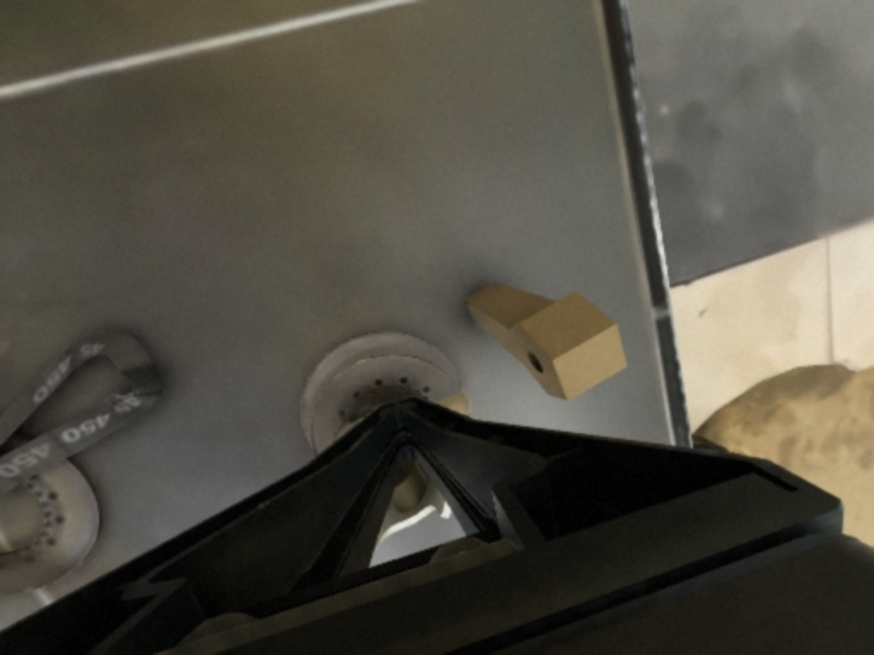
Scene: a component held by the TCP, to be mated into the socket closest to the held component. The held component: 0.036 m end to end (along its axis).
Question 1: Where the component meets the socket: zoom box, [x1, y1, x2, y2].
[370, 300, 550, 480]
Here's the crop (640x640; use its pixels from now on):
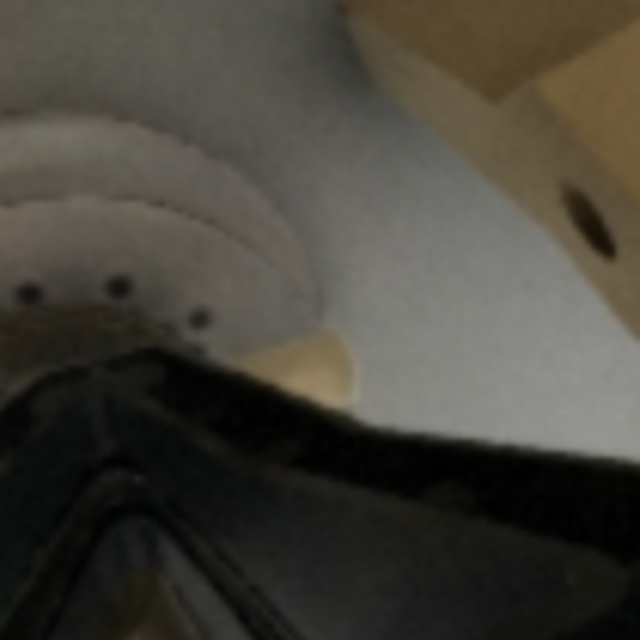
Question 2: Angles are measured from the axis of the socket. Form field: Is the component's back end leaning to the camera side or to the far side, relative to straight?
The back end leans 14° to the camera side.
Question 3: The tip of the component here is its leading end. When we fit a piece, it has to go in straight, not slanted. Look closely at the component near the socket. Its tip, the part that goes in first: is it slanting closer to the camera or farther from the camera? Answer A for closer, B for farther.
B
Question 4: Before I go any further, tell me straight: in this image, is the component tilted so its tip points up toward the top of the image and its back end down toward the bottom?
No
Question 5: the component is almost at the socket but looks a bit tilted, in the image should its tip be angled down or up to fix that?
its tip should be angled up.
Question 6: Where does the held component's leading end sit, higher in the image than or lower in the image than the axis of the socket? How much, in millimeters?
1 mm lower
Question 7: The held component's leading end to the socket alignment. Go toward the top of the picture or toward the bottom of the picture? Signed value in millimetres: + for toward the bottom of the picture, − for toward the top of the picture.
-1
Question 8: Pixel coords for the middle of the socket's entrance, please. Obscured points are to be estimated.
(586, 219)
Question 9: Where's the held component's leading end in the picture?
(347, 365)
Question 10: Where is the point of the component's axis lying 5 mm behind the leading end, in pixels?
(300, 380)
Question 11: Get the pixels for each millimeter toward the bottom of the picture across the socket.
10.6
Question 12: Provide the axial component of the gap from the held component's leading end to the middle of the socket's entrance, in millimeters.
28
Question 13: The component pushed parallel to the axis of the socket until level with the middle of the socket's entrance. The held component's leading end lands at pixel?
(591, 225)
